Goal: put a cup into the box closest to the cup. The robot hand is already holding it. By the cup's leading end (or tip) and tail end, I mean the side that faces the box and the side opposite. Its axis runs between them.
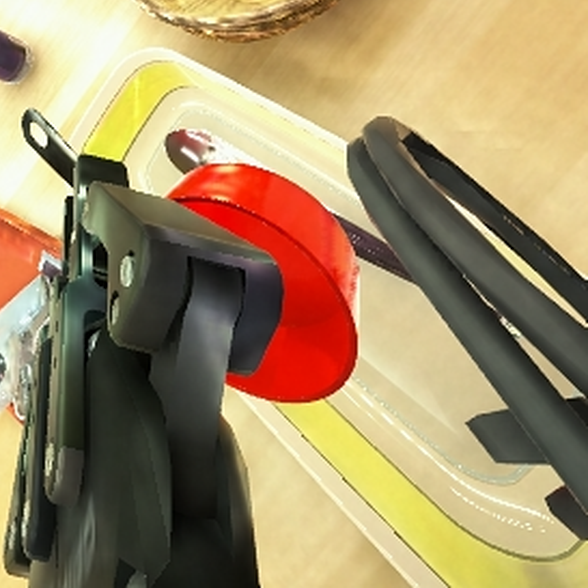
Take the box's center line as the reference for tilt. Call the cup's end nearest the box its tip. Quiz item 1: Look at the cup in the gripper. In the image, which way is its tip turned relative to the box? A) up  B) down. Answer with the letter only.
A
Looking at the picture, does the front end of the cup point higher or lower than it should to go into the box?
higher
